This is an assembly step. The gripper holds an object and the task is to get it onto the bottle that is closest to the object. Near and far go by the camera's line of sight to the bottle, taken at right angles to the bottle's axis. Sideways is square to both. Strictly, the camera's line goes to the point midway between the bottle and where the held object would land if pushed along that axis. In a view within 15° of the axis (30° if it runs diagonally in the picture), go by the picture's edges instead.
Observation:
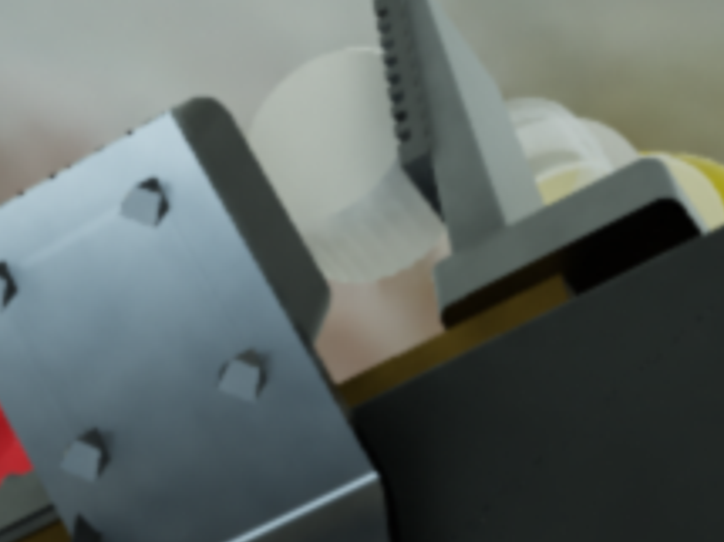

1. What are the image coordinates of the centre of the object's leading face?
[377, 187]
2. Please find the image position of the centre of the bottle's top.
[512, 168]
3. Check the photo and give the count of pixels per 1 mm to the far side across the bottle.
5.3
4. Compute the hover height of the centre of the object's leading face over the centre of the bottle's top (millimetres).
20.3
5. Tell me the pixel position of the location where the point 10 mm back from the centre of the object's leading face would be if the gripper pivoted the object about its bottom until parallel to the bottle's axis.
[344, 151]
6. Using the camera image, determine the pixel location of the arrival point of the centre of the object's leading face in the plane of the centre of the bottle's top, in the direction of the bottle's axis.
[441, 254]
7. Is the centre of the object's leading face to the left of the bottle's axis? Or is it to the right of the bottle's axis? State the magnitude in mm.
16.9 mm left
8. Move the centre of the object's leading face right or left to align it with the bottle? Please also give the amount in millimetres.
16.9 mm right
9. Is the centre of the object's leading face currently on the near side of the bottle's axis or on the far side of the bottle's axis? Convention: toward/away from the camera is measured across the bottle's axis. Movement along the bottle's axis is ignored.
Near side
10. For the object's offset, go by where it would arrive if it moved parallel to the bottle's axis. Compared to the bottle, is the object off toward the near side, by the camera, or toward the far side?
Toward the near side, 2.6 mm.
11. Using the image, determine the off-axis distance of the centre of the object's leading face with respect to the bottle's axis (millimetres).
17.1
